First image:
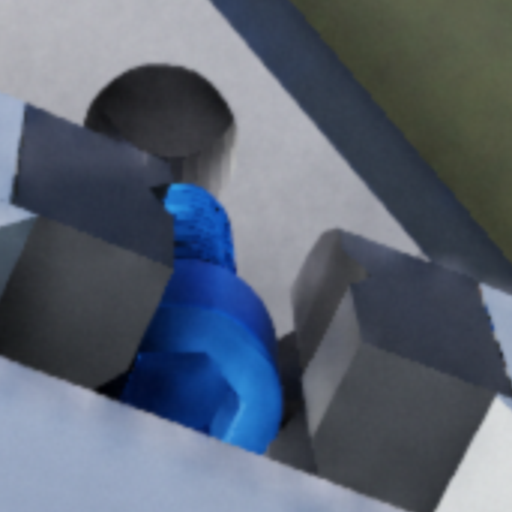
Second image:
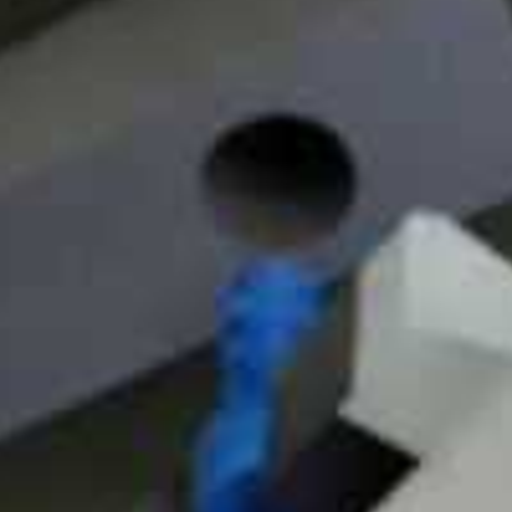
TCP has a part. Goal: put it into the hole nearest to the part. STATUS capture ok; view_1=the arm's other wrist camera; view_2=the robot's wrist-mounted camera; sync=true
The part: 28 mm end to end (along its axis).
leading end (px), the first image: [176, 233]
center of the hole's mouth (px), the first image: [160, 144]
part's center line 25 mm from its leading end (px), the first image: [179, 386]
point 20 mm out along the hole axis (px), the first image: [144, 231]
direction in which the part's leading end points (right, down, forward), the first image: [-0.04, -0.17, 0.98]
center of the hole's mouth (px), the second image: [278, 183]
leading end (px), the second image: [274, 305]
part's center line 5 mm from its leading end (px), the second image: [277, 342]
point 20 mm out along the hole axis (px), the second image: [297, 300]
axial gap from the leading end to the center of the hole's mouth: 17 mm
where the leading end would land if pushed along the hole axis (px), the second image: [259, 203]
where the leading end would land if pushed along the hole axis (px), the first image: [186, 157]
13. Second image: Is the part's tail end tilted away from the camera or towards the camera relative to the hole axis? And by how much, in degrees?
away, 3°
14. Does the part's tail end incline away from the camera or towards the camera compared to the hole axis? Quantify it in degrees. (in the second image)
away, 3°
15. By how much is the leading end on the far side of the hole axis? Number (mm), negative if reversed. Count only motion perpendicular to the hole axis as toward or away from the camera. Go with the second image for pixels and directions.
+2
